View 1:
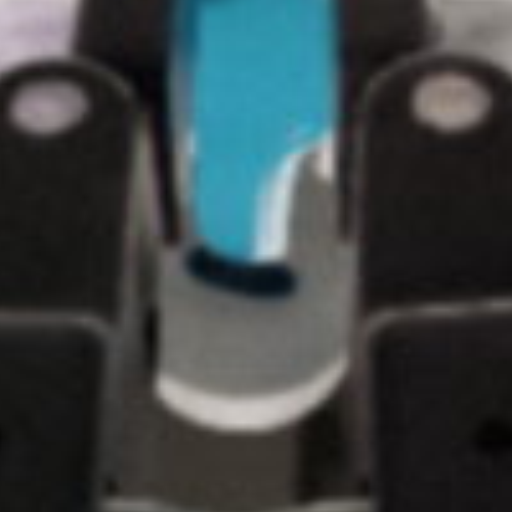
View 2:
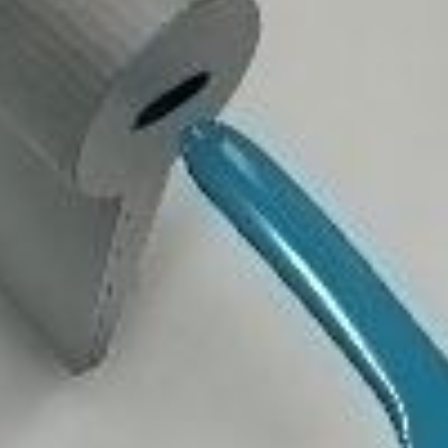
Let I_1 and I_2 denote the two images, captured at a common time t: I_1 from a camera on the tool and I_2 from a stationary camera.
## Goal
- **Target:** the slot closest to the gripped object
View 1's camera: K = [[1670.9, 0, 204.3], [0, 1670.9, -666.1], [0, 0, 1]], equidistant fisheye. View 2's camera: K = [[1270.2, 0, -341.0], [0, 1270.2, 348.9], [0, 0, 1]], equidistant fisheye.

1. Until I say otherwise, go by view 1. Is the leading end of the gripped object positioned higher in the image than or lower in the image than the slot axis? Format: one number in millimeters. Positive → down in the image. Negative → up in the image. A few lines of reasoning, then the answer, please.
Leading end at (242,254), slot at (240,272)
Gap along the axis ≈ 3.7 mm
Pushed straight in, it lands at (242,259)
Its miss has a component of 12.9 px up in the image
Scale that way ≈ 7.01 px/mm
Offset = 12.9 / 7.01 = 1.8 mm
So: -1.8
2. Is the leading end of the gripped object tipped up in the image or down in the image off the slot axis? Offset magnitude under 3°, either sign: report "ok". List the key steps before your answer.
Leading end at (242,254)
50 mm back along its center line: (247,123)
If it were straight, that would be at (237,166)
The difference has a component of 43.0 px up in the image
At about 8.84 px/mm, that's 43.0 / 8.84 = 4.9 mm
Its back end leans asin(4.9 / 50) = 6° that way, so its leading end points down in the image
So: Down
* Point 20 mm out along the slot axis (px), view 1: (238,244)
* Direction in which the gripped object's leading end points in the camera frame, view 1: [0.01, 0.75, 0.67]
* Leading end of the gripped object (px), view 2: (190,125)
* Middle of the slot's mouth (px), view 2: (172,100)
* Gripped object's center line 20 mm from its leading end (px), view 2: (289,233)
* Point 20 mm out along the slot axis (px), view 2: (276,198)
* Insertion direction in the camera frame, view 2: [-0.51, -0.71, 0.49]
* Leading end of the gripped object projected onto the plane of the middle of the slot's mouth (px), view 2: (171,108)
